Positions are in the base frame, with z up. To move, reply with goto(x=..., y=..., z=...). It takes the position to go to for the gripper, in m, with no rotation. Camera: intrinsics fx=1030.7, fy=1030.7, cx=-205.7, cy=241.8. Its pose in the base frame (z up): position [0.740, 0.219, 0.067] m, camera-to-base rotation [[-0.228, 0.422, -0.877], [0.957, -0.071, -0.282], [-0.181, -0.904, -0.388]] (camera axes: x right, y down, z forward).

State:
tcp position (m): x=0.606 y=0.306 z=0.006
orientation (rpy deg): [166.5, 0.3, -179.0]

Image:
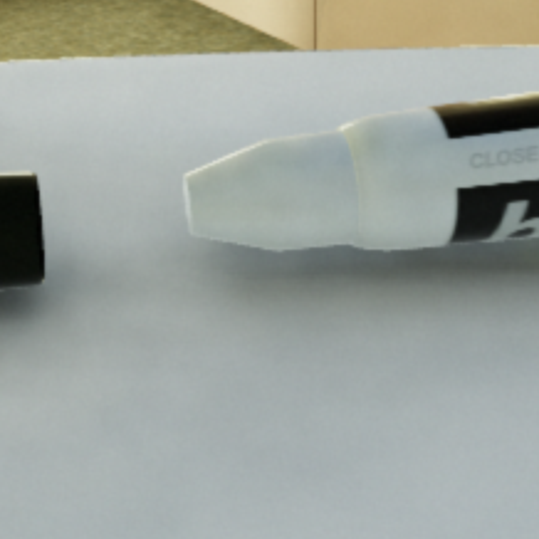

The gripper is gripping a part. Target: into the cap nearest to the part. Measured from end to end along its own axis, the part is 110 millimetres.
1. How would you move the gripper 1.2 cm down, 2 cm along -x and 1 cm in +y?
goto(x=0.586, y=0.316, z=-0.006)
